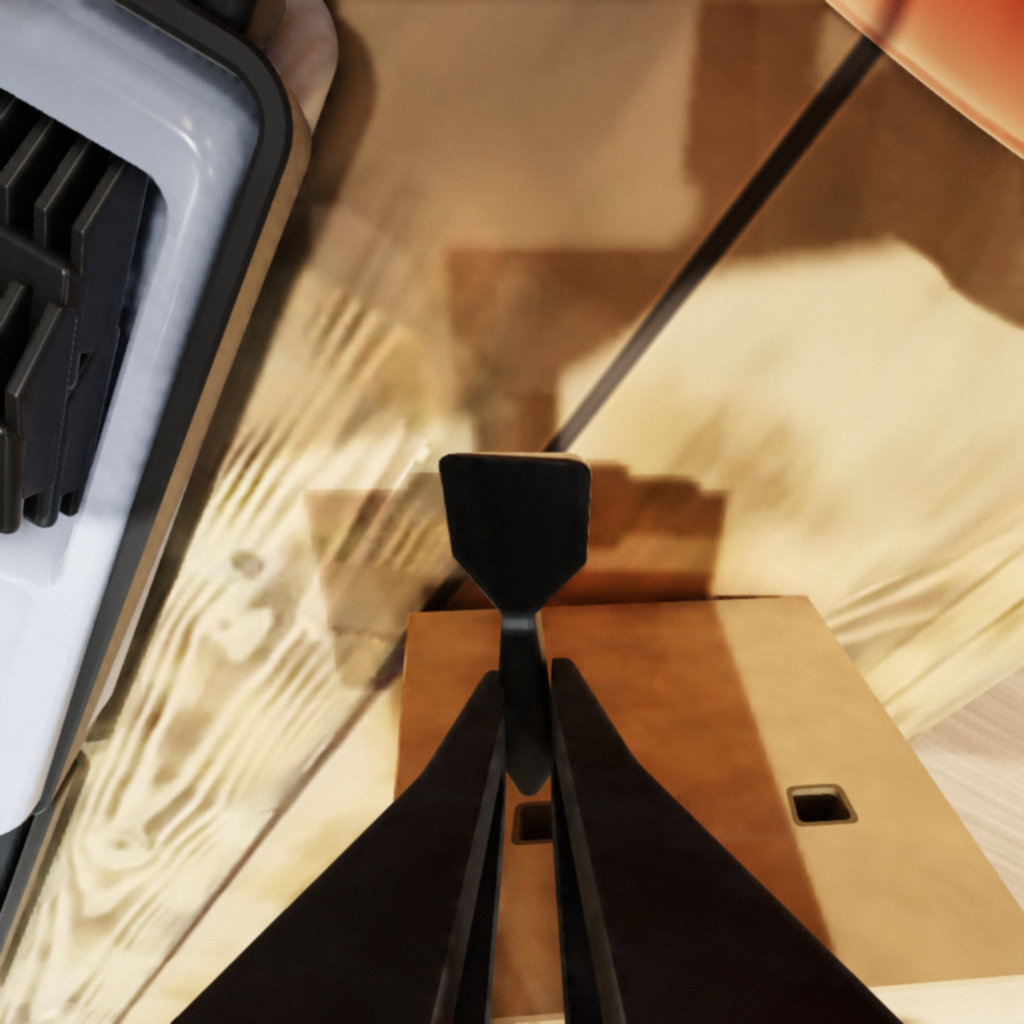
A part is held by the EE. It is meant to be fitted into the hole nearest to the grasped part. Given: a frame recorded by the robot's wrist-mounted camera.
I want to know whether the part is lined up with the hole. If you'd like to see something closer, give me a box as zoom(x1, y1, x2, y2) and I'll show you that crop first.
zoom(400, 630, 680, 910)
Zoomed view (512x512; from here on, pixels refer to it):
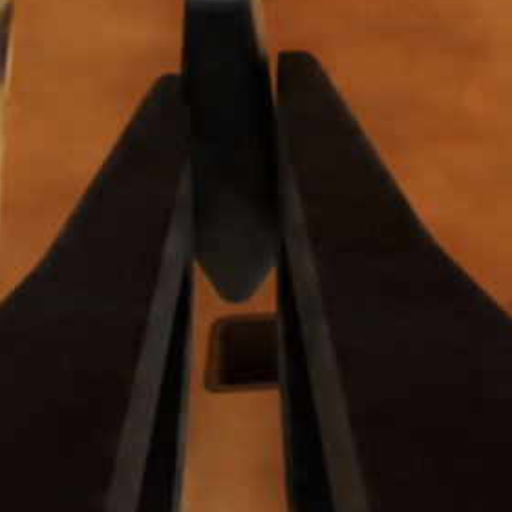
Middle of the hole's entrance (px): [262, 350]
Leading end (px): [240, 287]
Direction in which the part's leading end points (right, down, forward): [0.05, 0.84, 0.54]
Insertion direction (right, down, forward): [-0.01, 0.84, 0.54]
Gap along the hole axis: 16.2 mm
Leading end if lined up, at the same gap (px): [268, 252]
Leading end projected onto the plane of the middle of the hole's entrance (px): [236, 386]
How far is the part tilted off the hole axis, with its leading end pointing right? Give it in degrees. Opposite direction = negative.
3
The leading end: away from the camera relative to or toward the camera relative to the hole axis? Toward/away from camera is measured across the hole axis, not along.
Toward
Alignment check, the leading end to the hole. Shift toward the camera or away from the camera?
Away
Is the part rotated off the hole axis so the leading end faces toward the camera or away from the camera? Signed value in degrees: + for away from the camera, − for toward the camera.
1
